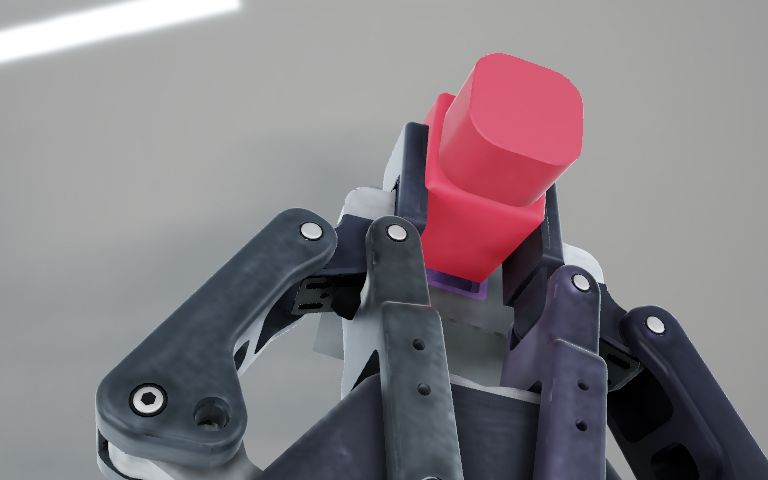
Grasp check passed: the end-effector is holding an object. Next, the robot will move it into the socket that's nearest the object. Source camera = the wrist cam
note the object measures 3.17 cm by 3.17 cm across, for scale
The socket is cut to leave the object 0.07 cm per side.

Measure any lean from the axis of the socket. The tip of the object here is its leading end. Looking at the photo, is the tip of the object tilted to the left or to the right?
To the left.

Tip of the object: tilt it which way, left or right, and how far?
10.9° to the right

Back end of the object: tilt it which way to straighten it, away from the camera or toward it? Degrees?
Away from the camera, 23.8°

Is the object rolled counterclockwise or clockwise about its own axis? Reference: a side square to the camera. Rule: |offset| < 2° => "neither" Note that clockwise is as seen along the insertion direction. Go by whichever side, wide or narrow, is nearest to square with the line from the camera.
Counterclockwise

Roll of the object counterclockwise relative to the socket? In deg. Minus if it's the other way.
7.9

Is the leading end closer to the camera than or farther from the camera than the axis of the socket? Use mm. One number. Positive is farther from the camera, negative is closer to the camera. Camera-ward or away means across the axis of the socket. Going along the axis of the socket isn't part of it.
1

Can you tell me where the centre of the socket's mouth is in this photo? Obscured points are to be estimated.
(430, 246)

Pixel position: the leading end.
(439, 223)

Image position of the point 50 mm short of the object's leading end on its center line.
(514, 125)

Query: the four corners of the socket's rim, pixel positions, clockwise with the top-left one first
(387, 203), (485, 232), (478, 294), (367, 261)

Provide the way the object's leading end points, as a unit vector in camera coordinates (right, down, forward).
[-0.29, 0.44, 0.85]

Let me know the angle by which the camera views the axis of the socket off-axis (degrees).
55.8°

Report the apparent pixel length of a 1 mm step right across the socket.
3.3

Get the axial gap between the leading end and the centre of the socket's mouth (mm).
8 mm

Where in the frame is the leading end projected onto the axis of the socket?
(437, 224)

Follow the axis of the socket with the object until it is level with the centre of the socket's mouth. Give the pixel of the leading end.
(431, 245)
